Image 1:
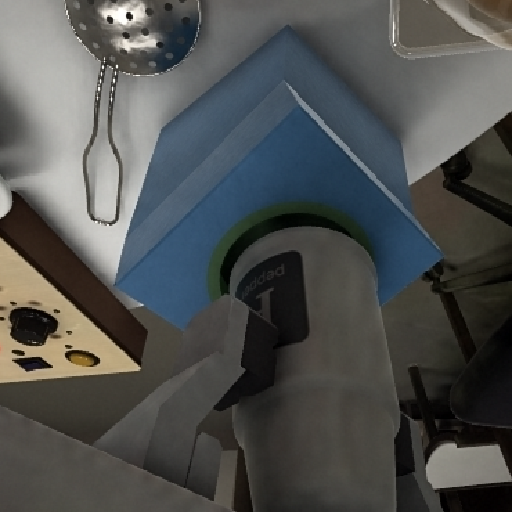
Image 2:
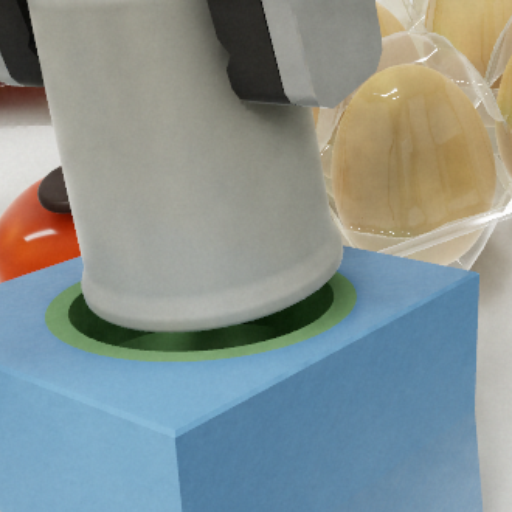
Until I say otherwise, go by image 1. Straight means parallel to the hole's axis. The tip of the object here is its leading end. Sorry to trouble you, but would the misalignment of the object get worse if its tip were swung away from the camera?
No
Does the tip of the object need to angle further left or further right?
Further left
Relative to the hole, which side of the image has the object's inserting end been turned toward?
Right
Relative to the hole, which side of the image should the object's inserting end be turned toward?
Left
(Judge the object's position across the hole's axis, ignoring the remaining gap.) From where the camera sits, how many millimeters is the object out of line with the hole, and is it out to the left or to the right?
2.6 mm, to the right
